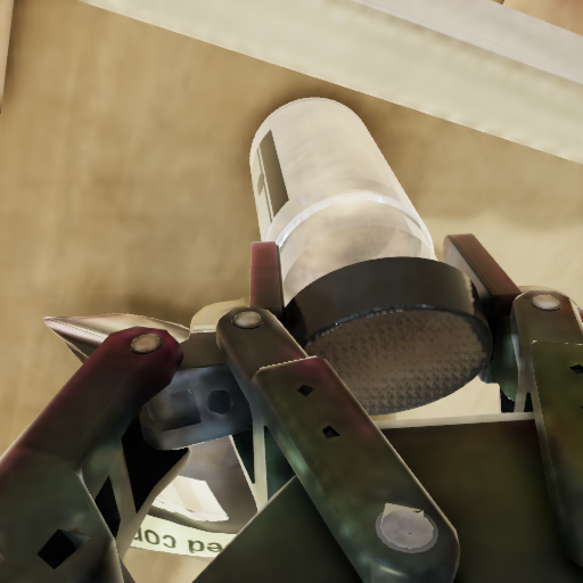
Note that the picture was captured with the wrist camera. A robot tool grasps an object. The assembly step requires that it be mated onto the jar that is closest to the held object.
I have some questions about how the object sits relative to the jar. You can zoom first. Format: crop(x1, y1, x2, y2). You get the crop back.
crop(200, 140, 560, 500)
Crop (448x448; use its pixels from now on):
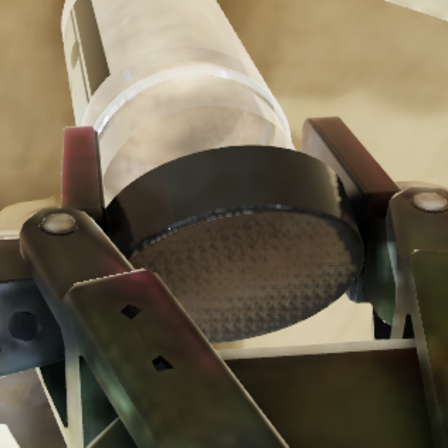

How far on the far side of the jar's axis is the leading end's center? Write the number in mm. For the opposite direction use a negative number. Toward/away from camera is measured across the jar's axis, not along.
-0.5

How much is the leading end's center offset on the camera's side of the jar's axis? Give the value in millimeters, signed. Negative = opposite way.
0.5

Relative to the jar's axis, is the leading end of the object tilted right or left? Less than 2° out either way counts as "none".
right

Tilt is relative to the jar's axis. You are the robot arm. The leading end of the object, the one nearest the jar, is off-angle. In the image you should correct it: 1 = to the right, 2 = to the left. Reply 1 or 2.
2

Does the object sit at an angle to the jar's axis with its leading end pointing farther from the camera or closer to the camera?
closer
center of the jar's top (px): (201, 198)
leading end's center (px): (220, 224)
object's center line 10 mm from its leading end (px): (231, 272)
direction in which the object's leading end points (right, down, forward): [-0.10, -0.79, 0.60]
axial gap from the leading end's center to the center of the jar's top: 10.1 mm
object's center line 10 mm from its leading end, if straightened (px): (233, 259)
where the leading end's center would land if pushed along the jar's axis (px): (209, 193)
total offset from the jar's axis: 1.8 mm
